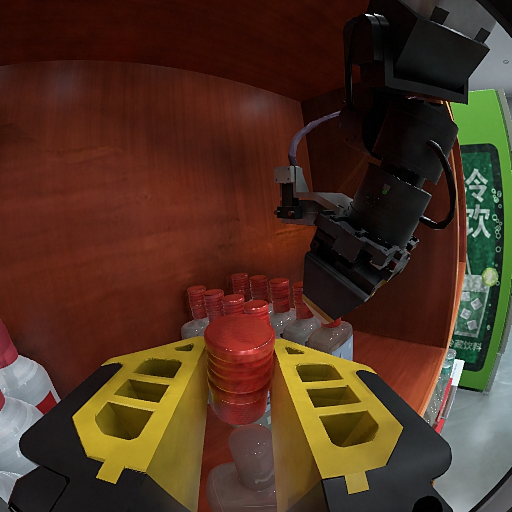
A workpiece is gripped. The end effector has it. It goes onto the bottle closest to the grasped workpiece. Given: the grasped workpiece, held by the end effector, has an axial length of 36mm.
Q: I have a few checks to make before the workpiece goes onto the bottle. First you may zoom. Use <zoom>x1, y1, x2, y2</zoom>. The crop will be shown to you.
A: <zoom>170, 280, 400, 510</zoom>
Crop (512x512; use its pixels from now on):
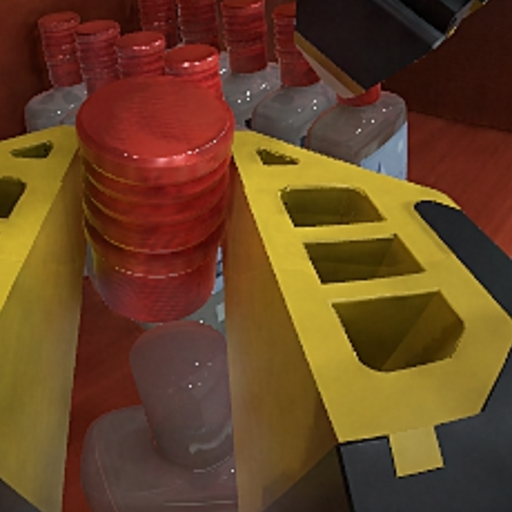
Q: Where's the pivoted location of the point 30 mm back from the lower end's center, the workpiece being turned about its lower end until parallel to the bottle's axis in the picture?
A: (127, 134)
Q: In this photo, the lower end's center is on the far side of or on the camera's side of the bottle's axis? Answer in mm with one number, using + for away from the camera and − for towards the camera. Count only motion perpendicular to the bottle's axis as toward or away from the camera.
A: 4
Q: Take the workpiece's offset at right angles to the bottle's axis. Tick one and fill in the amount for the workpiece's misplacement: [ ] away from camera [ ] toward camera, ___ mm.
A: Away from camera, 4 mm
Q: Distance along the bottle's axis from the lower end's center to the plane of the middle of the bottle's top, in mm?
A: 17 mm
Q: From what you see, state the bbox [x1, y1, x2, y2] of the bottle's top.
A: [129, 320, 228, 391]
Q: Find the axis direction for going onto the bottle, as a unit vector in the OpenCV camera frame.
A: [0.11, 0.98, 0.17]
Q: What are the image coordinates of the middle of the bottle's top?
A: (178, 354)
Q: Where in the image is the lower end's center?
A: (155, 278)
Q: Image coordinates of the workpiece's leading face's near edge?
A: (163, 325)
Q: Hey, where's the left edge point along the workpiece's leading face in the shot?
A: (95, 283)
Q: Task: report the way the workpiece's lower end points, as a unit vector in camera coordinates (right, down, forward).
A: [-0.03, 0.95, 0.30]
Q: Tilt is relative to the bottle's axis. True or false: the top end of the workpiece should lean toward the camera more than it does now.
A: False
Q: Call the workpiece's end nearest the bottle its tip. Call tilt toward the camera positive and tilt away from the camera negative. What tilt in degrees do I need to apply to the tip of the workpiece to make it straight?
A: +9°
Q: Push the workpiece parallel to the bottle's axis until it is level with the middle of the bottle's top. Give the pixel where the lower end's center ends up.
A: (168, 338)
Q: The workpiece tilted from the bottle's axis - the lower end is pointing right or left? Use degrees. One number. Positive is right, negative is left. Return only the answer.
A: -7
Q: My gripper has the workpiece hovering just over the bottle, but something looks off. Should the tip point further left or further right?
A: Further right.
